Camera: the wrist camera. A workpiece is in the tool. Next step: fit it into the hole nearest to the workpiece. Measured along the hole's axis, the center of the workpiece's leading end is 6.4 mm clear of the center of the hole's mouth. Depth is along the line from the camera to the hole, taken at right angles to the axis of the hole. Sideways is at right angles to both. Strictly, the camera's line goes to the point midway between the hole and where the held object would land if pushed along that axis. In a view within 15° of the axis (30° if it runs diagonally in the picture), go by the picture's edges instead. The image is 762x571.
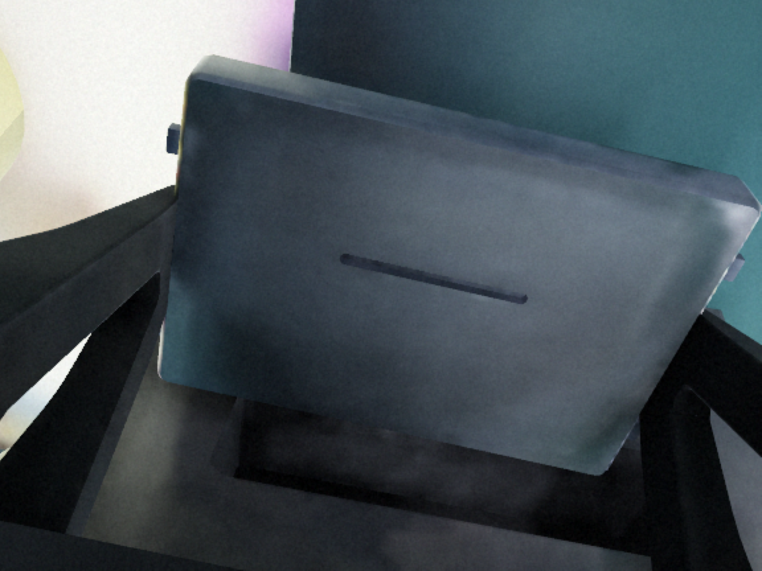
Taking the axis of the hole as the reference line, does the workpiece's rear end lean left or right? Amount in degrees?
right, 1 deg
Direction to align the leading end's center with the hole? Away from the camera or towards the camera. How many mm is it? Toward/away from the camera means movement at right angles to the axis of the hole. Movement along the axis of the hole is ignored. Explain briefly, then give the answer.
Leading end at (383, 397), hole at (462, 465)
Gap along the axis ≈ 6.4 mm
Pushed straight in, it lands at (377, 419)
Its miss has a component of 11.6 px away from the camera
Scale that way ≈ 4.47 px/mm
Offset = 11.6 / 4.47 = 2.6 mm
Answer: towards, 2.6 mm
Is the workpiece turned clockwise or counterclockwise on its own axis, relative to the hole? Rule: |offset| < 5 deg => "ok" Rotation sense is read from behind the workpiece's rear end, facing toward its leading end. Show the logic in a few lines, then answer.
Across its leading end, its midline runs from (170, 350) to (594, 444)
Matched to the hole, that would run from (170, 350) to (594, 444)
So it's rolled about 0°
Answer: ok
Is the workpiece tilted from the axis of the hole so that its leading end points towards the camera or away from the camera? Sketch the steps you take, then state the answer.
Leading end at (383, 397)
50 mm back along its center line: (465, 150)
If it were straight, that would be at (450, 171)
The difference has a component of 27.1 px away from the camera
At about 3.91 px/mm, that's 27.1 / 3.91 = 6.9 mm
Its rear end leans asin(6.9 / 50) = 8° that way, so its leading end points towards the camera
Answer: towards
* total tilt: 8 deg
